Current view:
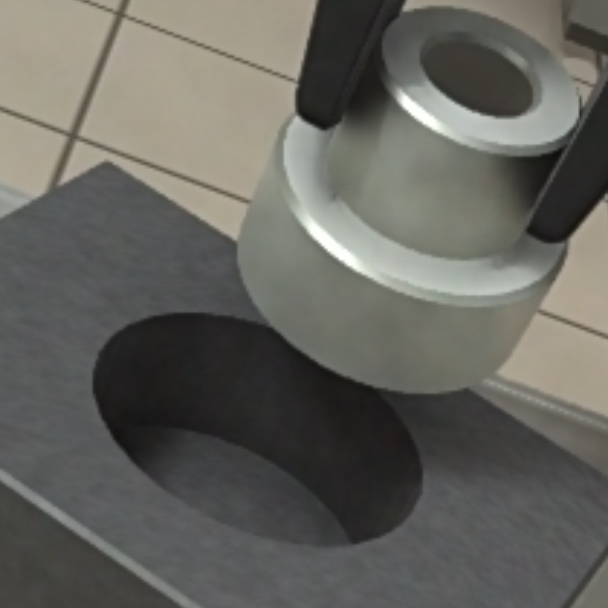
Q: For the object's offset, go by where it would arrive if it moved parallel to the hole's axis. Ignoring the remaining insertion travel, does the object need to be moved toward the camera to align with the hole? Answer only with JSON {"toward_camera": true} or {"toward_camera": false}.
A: {"toward_camera": true}
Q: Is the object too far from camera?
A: Yes
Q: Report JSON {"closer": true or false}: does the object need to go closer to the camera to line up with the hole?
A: {"closer": true}
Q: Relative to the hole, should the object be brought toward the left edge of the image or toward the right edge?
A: It should be brought toward the left edge.
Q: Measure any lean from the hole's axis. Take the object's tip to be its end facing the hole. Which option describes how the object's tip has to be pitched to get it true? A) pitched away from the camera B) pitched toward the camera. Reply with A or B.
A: B
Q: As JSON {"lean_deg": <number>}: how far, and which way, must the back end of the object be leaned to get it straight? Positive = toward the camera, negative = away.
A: {"lean_deg": -10}
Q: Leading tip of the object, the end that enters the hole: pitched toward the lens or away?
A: Away
